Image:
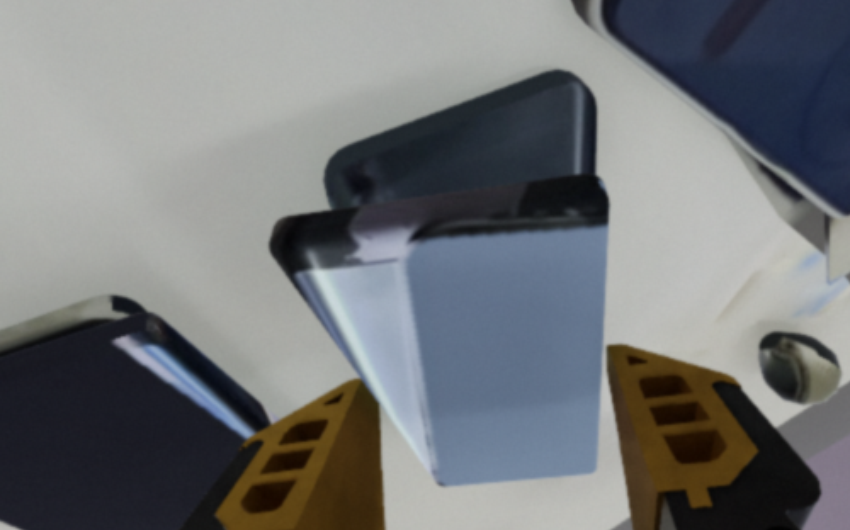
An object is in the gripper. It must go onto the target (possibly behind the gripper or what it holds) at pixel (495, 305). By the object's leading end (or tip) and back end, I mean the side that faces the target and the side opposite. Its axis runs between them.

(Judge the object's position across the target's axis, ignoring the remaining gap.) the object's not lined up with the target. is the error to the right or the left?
to the left
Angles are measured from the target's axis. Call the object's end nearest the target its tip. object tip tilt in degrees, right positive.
15
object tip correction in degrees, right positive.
-15
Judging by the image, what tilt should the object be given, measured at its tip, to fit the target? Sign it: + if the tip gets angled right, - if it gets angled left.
-15°
